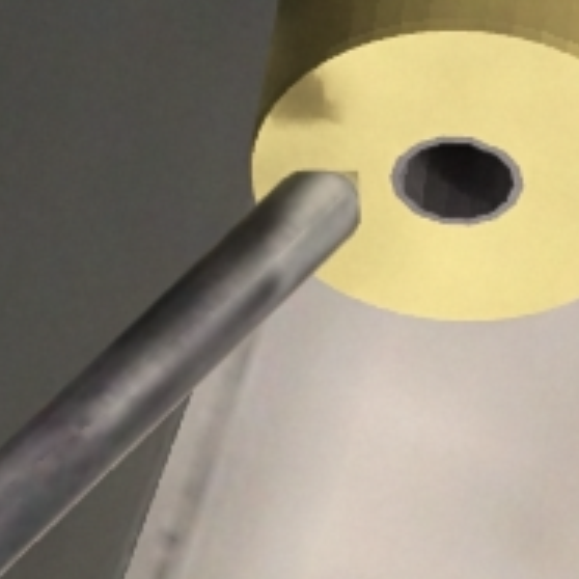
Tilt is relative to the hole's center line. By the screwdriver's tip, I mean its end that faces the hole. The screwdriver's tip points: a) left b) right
b

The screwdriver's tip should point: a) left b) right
a

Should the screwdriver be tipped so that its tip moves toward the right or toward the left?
Its tip should move toward the left.

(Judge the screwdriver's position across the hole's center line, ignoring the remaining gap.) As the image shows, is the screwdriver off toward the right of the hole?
No

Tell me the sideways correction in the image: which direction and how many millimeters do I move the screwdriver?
Right, 4 mm

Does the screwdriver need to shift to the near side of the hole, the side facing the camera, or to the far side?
far

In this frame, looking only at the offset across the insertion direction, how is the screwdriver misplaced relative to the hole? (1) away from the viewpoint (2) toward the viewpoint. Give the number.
2

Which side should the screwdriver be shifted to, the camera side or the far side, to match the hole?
The far side, 2 mm.
